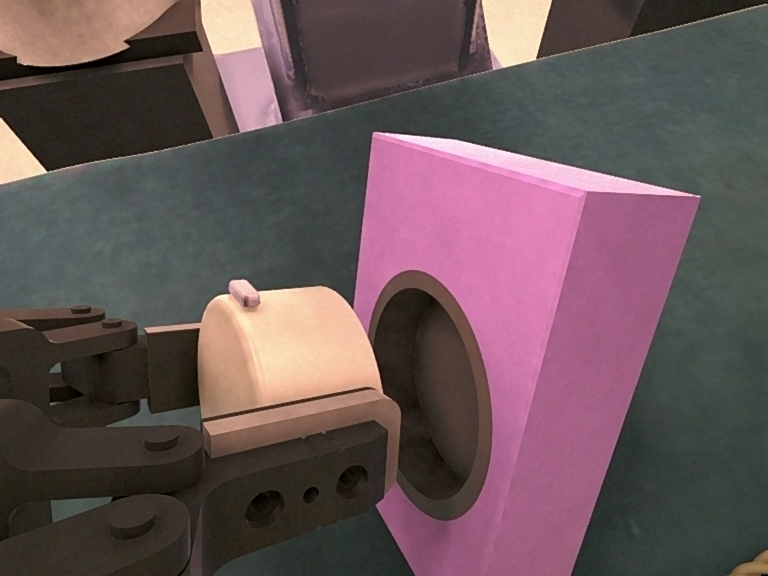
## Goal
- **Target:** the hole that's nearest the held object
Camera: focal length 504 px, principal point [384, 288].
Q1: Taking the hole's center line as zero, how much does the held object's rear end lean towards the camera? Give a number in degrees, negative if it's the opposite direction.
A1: 6
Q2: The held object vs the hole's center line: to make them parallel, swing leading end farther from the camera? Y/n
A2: No
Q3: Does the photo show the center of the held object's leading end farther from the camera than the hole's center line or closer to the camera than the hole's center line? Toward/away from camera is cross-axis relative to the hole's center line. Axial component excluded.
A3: Closer
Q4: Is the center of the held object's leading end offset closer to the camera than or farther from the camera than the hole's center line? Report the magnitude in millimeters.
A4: 2.1 mm closer
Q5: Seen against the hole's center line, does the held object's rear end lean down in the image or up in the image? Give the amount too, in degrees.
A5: 4° down
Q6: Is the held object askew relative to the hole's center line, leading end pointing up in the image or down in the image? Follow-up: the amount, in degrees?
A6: 4° up
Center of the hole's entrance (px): [415, 390]
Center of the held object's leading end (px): [329, 390]
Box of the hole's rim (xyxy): [372, 287, 478, 500]
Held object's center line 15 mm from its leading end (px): [273, 402]
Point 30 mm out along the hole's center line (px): [314, 406]
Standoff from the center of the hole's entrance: 26.2 mm
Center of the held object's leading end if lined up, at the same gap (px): [328, 404]
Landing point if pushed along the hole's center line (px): [417, 378]
